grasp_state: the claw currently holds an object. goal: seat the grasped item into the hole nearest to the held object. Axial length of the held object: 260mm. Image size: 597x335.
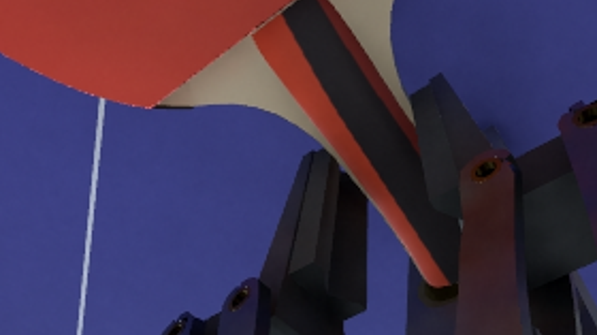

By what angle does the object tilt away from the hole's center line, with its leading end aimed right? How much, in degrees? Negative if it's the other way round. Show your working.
Leading end at (464, 257)
50 mm back along its center line: (391, 156)
If it were straight, that would be at (386, 155)
The difference has a component of 3.4 px right
At about 3.01 px/mm, that's 3.4 / 3.01 = 1.1 mm
Its tail end leans asin(1.1 / 50) = 1° that way, so its leading end points left
=> -1

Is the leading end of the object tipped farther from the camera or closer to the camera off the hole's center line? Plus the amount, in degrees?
farther, 4°
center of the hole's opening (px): (464, 268)
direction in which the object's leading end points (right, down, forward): [0.54, 0.73, 0.41]
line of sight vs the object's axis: 53°
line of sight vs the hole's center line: 56°
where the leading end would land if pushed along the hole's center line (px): (471, 265)
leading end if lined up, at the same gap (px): (457, 260)
